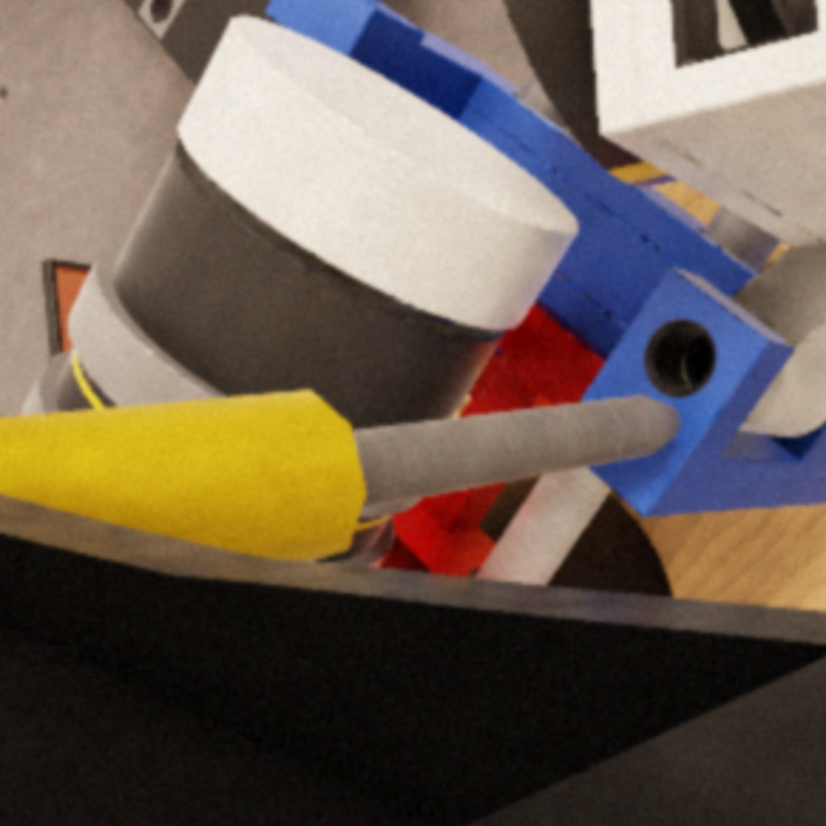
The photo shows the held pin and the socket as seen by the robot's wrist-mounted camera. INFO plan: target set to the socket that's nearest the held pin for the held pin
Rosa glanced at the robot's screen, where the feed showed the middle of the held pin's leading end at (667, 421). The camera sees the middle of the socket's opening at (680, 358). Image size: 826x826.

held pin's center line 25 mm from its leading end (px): (521, 444)
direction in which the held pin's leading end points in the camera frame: [0.66, -0.10, 0.75]
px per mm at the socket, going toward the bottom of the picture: 8.4
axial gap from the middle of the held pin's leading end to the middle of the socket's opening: 1.5 mm
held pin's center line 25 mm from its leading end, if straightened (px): (559, 414)
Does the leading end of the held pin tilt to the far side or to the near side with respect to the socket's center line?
near side
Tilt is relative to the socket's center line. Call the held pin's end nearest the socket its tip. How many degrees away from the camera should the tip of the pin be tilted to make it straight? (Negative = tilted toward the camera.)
11°
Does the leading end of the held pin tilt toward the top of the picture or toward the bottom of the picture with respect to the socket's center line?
up
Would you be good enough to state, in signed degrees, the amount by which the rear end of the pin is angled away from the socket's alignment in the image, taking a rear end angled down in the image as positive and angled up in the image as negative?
+8°
